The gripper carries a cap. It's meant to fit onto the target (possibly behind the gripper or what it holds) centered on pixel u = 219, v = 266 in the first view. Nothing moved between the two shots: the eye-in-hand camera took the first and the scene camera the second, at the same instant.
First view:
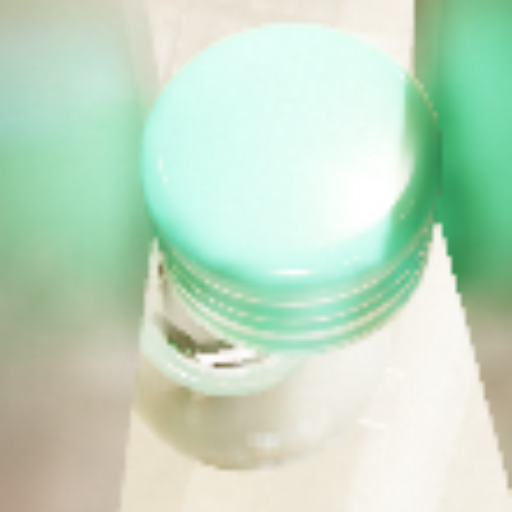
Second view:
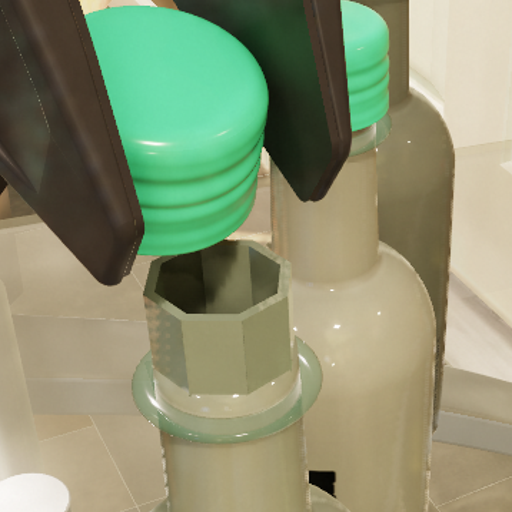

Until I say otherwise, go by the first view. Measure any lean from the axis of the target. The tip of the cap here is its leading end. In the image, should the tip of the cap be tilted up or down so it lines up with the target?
up
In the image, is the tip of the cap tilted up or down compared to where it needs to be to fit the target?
down
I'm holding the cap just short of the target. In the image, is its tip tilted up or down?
Down
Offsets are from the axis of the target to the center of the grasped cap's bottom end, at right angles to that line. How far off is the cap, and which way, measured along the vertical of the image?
1 mm toward the top
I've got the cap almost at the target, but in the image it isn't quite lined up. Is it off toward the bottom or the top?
top
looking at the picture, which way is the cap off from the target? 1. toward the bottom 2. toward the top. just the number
2
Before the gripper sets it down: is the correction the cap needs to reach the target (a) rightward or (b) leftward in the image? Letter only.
b
